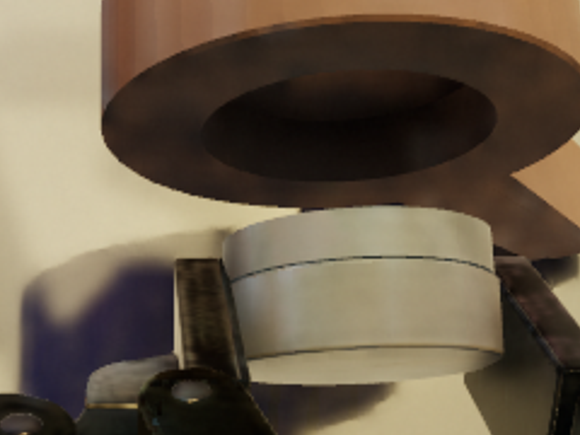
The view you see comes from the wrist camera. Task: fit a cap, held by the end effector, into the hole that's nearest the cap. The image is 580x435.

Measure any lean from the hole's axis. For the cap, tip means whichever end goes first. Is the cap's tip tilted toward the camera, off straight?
Yes.
